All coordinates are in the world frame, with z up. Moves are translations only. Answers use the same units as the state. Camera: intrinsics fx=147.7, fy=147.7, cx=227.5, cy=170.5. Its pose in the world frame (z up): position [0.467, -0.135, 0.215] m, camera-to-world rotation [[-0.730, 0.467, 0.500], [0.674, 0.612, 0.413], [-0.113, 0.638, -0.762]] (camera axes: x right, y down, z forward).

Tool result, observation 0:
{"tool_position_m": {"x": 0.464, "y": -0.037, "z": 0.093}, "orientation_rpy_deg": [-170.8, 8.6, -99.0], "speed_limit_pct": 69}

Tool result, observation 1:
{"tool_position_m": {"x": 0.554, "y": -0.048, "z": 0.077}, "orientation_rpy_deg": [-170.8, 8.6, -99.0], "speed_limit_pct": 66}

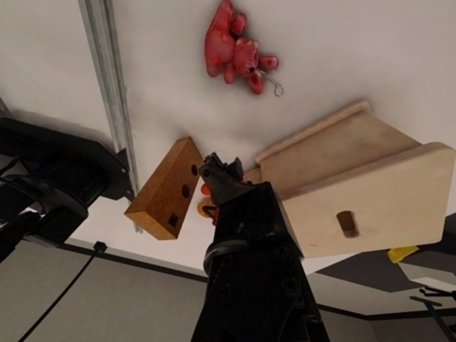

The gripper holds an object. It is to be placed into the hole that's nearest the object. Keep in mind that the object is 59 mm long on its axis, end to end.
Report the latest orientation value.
[-170.8, 8.6, -99.0]
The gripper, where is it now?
{"x": 0.554, "y": -0.048, "z": 0.077}
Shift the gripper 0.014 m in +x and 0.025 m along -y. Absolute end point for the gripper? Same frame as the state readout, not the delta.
{"x": 0.568, "y": -0.073, "z": 0.077}
